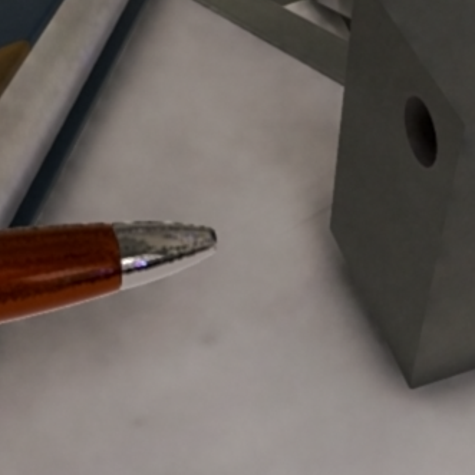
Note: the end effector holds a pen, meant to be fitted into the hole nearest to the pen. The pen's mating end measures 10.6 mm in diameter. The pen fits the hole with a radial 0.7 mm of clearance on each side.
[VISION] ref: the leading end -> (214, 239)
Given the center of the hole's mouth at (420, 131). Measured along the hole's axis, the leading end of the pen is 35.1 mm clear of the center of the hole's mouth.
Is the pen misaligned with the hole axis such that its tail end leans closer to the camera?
yes
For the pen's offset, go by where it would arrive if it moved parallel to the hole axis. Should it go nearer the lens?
Yes
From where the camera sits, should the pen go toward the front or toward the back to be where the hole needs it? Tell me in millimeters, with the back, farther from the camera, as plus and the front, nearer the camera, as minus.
-5 mm
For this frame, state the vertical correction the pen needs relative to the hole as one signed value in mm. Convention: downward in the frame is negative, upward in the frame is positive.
+9 mm
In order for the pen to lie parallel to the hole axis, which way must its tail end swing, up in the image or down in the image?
down
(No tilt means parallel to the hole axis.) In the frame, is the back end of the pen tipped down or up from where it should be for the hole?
up
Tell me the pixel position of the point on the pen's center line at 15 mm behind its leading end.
(115, 256)
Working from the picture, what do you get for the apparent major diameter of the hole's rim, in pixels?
74
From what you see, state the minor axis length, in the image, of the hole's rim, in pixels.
29
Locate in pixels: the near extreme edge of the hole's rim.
(434, 127)
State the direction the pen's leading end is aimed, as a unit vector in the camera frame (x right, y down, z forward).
[0.92, -0.10, 0.38]
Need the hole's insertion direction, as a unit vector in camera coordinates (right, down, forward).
[0.93, -0.19, 0.33]
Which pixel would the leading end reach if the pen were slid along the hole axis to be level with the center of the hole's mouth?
(422, 186)
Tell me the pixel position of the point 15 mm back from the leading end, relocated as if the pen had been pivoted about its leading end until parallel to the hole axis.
(116, 264)
